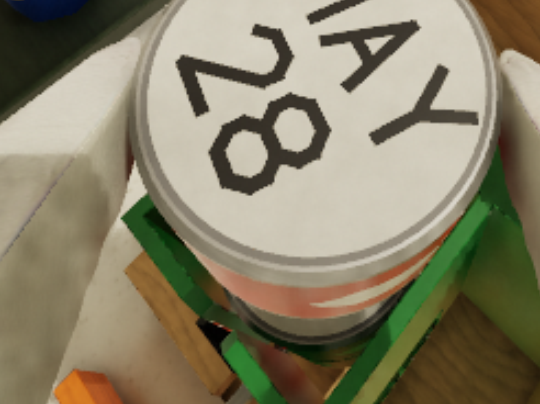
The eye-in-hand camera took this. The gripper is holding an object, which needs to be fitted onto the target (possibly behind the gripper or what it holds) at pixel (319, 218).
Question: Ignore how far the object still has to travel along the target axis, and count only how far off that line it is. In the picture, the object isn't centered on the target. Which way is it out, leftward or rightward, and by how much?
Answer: Rightward, 6.2 mm
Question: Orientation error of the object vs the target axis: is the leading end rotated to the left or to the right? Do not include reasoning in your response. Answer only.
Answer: Left
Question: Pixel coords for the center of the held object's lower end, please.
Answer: (323, 151)
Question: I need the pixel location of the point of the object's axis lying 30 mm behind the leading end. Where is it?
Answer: (322, 86)
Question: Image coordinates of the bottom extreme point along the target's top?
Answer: (310, 349)
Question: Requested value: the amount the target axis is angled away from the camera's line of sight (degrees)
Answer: 15.1°
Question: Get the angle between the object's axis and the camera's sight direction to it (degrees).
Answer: 18.2°
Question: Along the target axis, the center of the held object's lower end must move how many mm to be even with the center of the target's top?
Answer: 46.8 mm
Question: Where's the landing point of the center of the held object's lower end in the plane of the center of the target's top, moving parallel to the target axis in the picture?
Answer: (344, 214)
